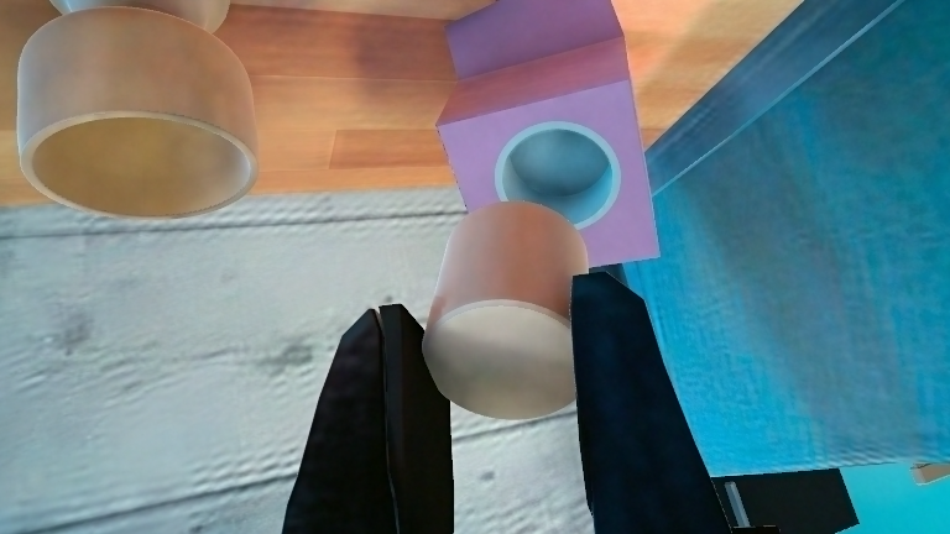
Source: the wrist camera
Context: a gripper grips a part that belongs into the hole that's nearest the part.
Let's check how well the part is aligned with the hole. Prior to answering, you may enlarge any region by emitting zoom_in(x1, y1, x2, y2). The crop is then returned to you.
zoom_in(250, 0, 780, 530)
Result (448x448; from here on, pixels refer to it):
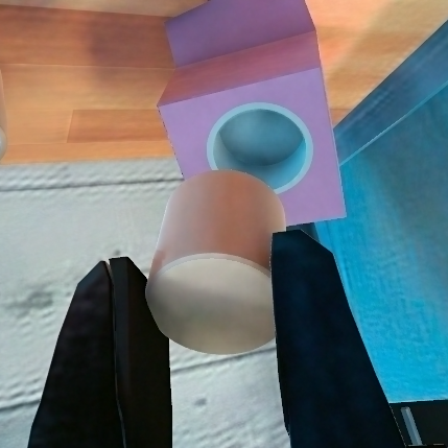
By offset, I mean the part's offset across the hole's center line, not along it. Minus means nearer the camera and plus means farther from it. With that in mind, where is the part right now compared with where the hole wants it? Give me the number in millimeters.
-6.1 mm
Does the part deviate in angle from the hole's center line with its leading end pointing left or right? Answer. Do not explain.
Left
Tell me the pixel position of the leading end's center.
(224, 220)
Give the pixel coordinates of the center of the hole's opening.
(258, 152)
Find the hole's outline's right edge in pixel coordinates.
(305, 158)
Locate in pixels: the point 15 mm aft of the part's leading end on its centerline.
(220, 262)
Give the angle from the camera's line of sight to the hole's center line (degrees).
29°
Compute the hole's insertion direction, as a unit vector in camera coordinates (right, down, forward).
[0.16, -0.60, 0.78]
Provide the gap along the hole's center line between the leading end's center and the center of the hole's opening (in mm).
46.8 mm
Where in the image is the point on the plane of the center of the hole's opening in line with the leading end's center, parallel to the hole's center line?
(240, 132)
